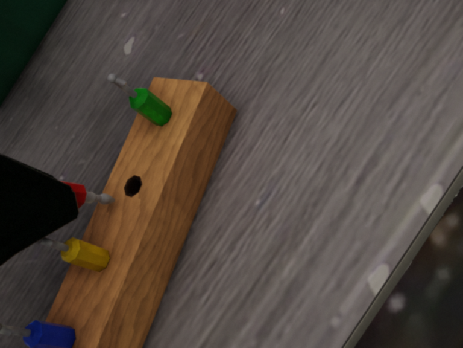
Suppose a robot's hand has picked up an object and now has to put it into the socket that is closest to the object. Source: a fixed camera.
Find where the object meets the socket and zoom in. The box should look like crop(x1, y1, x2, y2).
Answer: crop(60, 160, 170, 270)
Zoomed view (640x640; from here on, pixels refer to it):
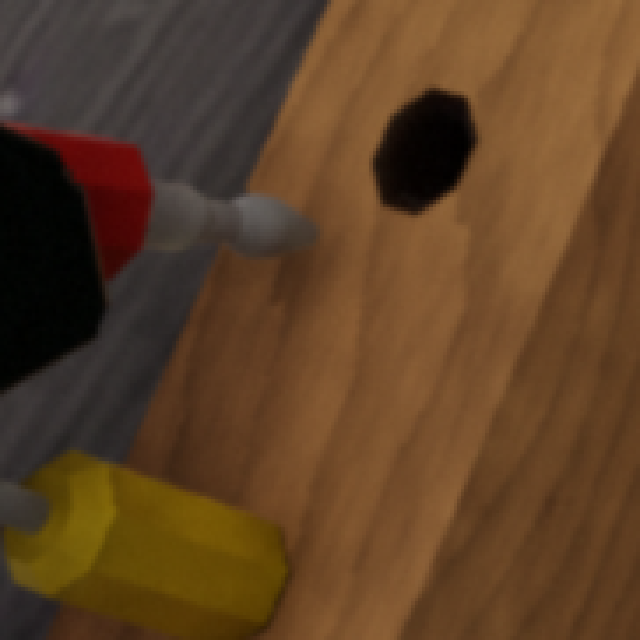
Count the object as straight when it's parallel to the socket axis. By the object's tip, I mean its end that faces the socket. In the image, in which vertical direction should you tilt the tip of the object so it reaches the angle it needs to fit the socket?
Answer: Down
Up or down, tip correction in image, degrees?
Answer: Down 14°
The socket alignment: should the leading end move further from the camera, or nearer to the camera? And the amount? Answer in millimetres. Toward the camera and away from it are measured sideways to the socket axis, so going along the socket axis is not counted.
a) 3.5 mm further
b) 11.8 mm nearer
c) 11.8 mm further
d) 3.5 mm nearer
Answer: d
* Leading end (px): (313, 233)
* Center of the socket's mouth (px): (423, 151)
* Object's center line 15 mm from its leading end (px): (135, 212)
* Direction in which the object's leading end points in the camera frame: [0.60, 0.14, 0.79]
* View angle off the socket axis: 47°
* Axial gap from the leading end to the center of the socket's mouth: 2.3 mm
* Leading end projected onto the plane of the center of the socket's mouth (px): (335, 244)
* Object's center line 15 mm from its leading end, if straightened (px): (157, 159)
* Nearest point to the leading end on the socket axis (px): (402, 139)
